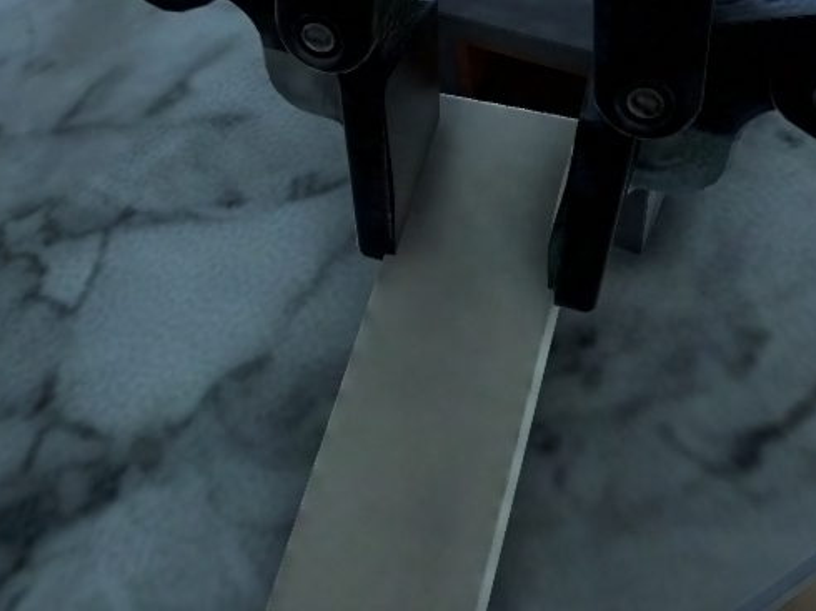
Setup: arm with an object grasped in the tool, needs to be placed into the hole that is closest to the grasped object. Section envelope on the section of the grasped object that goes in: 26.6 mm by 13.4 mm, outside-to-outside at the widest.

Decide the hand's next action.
Swing the object's tail end 13° to the left and 11° toward the viewer, pivoting on its leading end. Turn it 2° anticlockwise, as seen from its tail end. Shift the object 2 mm away from the viewer. Then push it straight in.
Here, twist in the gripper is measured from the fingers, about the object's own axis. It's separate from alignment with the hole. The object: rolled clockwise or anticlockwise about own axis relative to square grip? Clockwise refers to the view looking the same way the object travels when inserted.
Anticlockwise
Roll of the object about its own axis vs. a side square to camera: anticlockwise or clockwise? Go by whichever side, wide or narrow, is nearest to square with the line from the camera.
Anticlockwise
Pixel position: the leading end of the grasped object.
(518, 123)
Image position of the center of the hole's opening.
(538, 91)
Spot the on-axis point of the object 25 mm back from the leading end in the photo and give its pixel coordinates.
(478, 263)
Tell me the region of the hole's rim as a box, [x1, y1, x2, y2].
[466, 44, 613, 138]
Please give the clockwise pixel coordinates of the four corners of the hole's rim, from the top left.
(466, 44), (613, 84), (610, 138), (472, 97)
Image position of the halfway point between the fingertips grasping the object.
(485, 239)
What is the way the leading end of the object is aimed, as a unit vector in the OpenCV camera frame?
[0.28, -0.88, 0.38]
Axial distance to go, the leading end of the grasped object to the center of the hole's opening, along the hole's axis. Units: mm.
10 mm
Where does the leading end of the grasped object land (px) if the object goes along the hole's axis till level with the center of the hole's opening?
(540, 84)
